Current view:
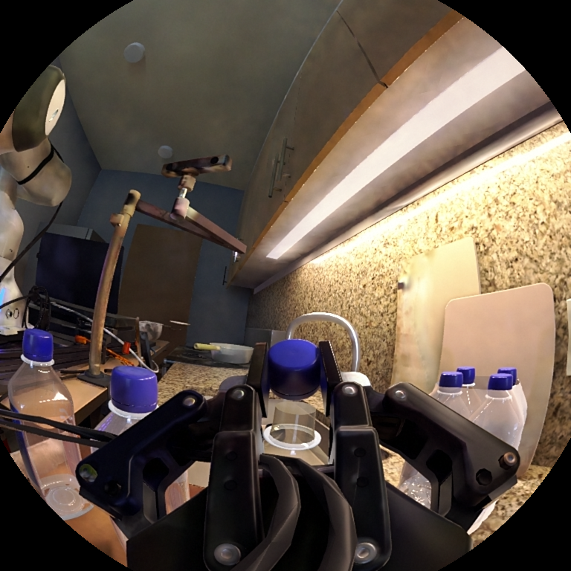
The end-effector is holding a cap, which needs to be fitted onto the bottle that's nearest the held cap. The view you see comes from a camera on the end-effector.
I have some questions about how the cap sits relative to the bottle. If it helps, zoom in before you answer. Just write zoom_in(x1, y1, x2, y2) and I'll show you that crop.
zoom_in(250, 340, 350, 440)
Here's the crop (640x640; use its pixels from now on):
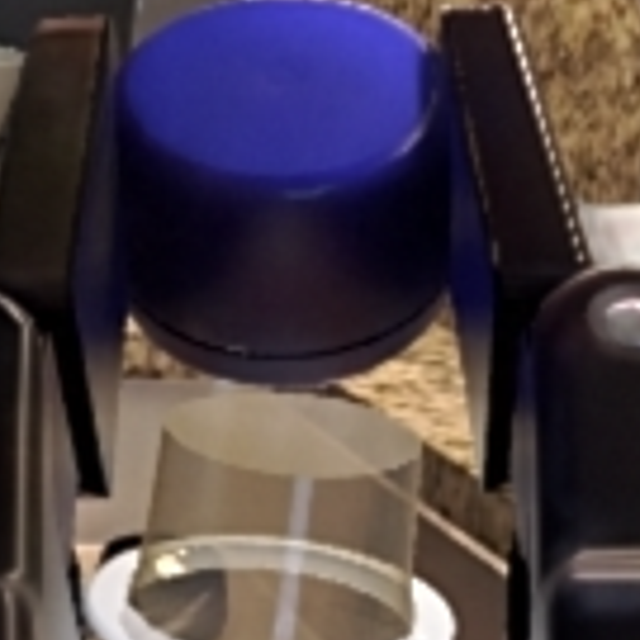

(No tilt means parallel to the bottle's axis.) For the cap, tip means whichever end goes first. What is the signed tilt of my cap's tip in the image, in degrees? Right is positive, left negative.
5°

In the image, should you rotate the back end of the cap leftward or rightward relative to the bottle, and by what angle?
Rightward, 5°

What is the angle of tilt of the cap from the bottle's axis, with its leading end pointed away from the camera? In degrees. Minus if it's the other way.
32

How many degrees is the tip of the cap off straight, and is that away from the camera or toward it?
32°, away from the camera

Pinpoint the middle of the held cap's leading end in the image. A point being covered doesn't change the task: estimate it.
[285, 272]

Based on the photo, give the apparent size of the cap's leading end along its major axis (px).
335

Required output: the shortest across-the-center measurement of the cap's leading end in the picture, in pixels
224

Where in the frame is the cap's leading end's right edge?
[454, 275]

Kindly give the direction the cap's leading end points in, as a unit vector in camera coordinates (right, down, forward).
[0.04, 0.95, 0.32]

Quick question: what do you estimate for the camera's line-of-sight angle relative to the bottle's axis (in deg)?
71

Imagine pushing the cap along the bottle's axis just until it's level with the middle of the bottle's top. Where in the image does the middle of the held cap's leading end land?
[269, 422]

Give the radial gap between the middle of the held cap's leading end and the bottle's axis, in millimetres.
2.7
